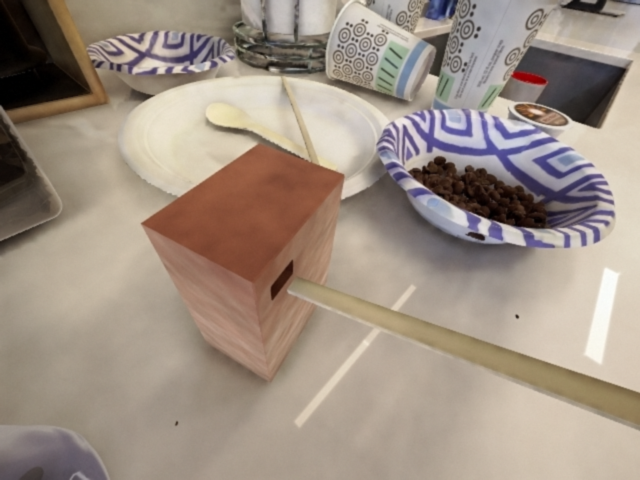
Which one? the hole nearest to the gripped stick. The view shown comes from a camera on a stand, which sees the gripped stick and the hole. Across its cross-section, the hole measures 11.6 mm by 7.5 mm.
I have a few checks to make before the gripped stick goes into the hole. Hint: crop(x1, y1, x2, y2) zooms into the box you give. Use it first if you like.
crop(270, 230, 410, 370)
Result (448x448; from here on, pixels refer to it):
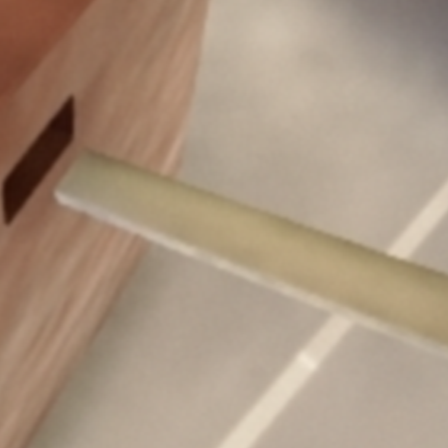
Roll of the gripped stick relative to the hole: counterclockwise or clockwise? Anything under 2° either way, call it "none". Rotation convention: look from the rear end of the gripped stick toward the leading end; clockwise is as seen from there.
Counterclockwise
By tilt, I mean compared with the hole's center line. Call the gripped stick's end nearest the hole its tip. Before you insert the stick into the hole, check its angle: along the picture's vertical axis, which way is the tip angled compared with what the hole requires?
Down
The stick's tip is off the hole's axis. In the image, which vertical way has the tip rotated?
Down
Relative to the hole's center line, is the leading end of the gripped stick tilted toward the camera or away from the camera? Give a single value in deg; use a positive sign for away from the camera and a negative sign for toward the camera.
19
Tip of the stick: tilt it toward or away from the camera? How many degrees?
Toward, 19°
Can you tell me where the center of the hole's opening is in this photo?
[40, 159]
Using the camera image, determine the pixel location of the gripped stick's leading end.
[71, 174]
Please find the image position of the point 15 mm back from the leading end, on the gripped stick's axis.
[216, 220]
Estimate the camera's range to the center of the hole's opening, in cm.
8.1 cm
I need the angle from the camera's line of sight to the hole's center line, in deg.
71
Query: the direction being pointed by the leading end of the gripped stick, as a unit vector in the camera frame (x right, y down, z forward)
[-0.83, -0.16, 0.53]
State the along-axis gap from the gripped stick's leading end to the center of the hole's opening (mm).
3.2
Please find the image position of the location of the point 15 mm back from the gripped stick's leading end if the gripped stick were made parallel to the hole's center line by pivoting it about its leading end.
[221, 251]
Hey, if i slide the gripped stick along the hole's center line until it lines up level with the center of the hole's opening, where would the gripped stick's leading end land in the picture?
[42, 159]
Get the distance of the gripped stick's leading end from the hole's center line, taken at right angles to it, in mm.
0.6
